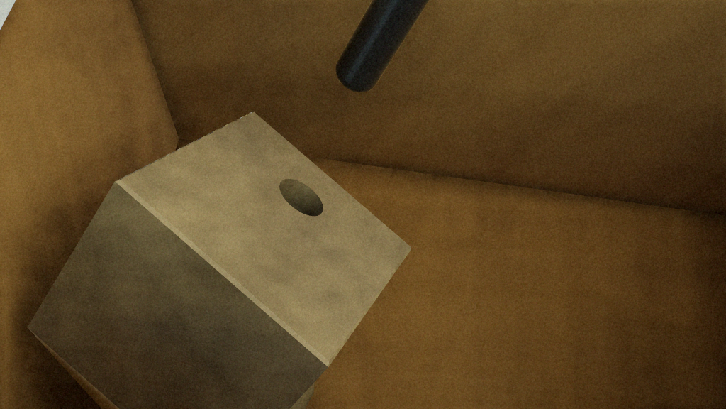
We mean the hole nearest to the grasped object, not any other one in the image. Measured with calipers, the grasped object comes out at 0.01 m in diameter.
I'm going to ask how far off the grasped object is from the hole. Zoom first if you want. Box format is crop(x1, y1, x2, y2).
crop(90, 0, 450, 360)
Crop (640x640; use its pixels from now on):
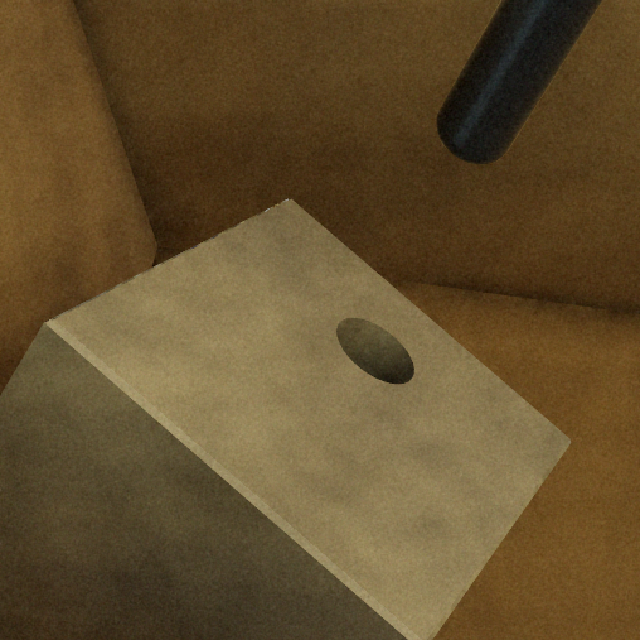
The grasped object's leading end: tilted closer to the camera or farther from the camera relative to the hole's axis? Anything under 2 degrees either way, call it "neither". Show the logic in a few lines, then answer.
If it were straight, the grasped object would be seen about 69° from end-on
It's seen about 54° from end-on
Its back end leans 69 - 54 = 15° closer to the camera, so its leading end points farther from the camera
Answer: Farther
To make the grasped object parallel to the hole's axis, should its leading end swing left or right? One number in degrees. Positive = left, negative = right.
4
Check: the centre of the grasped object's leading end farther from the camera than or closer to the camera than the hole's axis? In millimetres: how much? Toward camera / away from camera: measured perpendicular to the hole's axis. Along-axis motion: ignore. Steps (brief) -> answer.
Leading end at [464, 145], hole at [375, 350]
Gap along the axis ≈ 33.0 mm
Pushed straight in, it lands at [330, 327]
Its miss has a component of 9.3 px closer to the camera
Scale that way ≈ 3.67 px/mm
Offset = 9.3 / 3.67 = 2.5 mm
Answer: Closer, 2.5 mm
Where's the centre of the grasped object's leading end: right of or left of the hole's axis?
Left
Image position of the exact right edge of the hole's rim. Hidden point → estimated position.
[412, 377]
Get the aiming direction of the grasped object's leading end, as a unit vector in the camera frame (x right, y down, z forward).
[-0.43, 0.59, 0.69]
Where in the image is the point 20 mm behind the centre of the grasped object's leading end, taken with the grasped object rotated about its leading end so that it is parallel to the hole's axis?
[558, 18]
